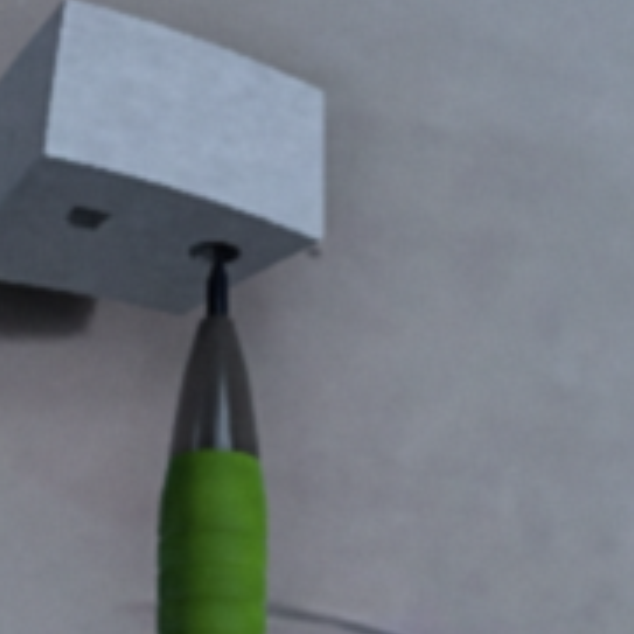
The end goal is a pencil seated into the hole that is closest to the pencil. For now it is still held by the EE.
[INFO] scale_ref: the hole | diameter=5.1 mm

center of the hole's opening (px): [214, 252]
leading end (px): [218, 256]
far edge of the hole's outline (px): [214, 264]
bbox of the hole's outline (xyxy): [188, 241, 241, 264]
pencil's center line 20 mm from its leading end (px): [213, 433]
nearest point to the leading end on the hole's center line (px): [213, 274]
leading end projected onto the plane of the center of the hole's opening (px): [219, 234]
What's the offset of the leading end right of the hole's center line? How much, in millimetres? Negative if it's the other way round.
0.4
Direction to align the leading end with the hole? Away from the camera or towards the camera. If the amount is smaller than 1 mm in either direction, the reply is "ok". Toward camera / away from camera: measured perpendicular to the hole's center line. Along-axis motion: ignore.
away
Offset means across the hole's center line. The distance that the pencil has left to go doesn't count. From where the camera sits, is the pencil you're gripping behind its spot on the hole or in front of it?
In front
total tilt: 1 deg
